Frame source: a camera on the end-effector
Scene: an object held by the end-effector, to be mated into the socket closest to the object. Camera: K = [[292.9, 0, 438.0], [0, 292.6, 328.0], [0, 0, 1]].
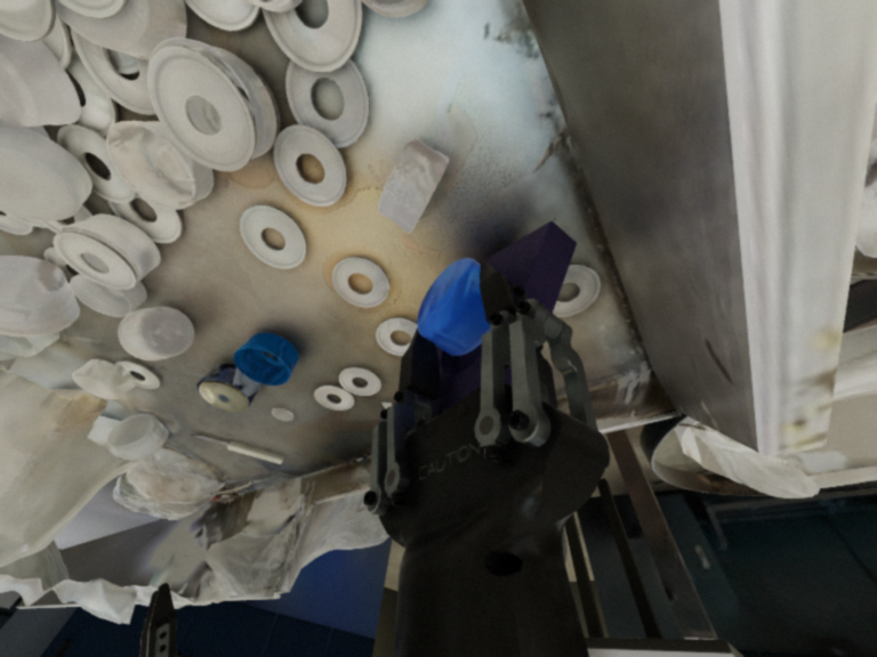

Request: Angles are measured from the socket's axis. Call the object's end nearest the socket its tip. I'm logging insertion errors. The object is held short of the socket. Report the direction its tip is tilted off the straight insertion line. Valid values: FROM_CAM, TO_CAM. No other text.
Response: FROM_CAM

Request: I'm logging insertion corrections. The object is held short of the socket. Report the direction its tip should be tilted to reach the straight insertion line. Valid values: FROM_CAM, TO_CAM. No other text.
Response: TO_CAM

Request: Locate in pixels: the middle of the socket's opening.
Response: (468, 334)

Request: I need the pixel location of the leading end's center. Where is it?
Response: (472, 315)

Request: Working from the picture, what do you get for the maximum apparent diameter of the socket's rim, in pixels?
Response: 93 px

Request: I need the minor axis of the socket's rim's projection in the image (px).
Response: 38 px

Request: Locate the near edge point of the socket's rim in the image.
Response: (485, 347)

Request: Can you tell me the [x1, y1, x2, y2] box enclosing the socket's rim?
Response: [441, 295, 500, 375]

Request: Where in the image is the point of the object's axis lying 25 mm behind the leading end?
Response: (442, 294)

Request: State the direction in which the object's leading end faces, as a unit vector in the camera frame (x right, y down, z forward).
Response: [0.77, 0.47, 0.44]

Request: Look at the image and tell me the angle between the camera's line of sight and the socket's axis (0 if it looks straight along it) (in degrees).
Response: 66°

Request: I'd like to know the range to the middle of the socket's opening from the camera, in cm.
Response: 19.3 cm

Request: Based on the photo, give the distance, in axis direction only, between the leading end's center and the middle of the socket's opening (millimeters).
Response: 5.5 mm

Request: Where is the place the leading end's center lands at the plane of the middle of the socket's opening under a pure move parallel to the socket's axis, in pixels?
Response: (478, 319)

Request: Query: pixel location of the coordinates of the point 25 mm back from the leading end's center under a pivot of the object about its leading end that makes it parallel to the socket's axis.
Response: (440, 294)
